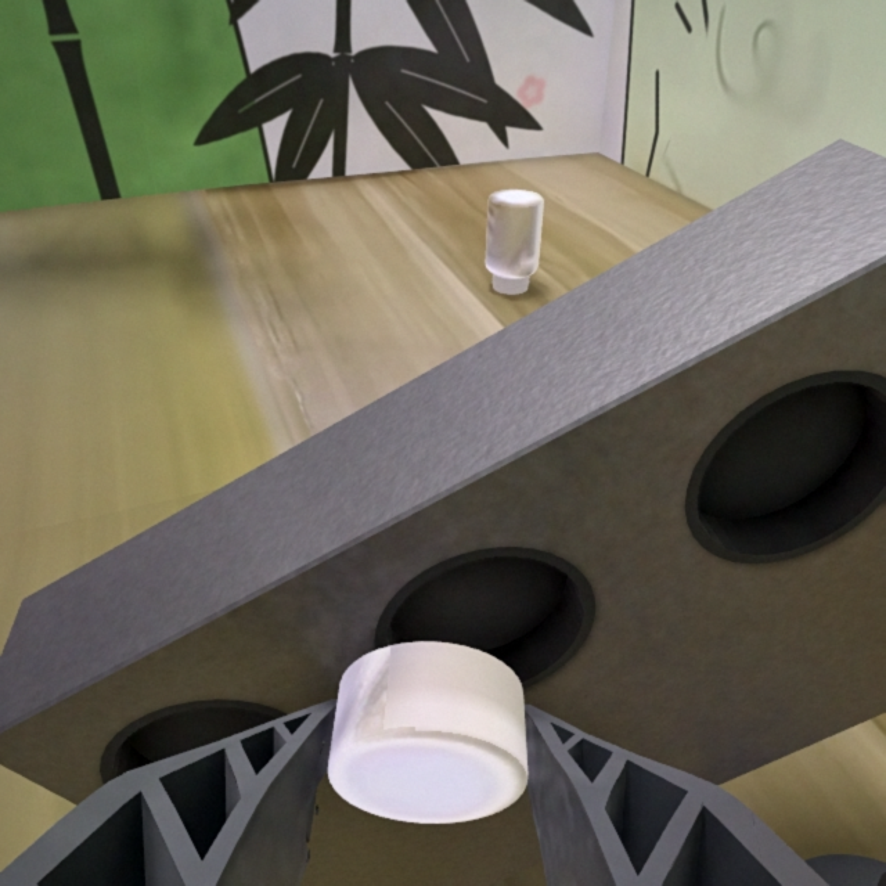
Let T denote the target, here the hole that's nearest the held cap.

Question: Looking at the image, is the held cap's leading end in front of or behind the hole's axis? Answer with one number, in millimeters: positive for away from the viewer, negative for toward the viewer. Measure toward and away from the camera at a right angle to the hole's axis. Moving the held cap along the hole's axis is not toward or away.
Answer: 4.2

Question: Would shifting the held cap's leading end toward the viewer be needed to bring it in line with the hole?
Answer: Yes

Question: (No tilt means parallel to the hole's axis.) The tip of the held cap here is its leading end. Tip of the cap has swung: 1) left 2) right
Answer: 2

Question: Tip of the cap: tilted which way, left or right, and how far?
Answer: 12.0° to the right

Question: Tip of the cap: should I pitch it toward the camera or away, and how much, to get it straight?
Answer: Away, 4.2°

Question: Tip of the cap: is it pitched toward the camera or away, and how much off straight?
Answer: Toward, 4.2°

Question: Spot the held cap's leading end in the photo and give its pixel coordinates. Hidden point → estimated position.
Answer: (431, 690)

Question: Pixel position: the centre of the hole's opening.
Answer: (486, 630)

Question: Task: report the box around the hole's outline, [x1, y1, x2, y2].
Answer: [387, 556, 583, 695]

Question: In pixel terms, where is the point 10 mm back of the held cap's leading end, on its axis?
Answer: (428, 755)

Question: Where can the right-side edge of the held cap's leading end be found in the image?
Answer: (522, 686)

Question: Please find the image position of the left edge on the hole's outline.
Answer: (388, 654)

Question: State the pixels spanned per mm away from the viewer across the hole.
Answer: 4.3

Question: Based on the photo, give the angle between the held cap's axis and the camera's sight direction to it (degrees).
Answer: 59.5°

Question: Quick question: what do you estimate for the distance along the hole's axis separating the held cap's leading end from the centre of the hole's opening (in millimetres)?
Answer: 5.1 mm

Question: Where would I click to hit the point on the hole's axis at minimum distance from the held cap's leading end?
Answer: (494, 657)

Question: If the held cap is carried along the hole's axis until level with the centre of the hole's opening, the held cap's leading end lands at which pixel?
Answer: (426, 663)

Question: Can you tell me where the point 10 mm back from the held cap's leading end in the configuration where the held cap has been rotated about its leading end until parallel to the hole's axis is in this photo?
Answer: (442, 750)
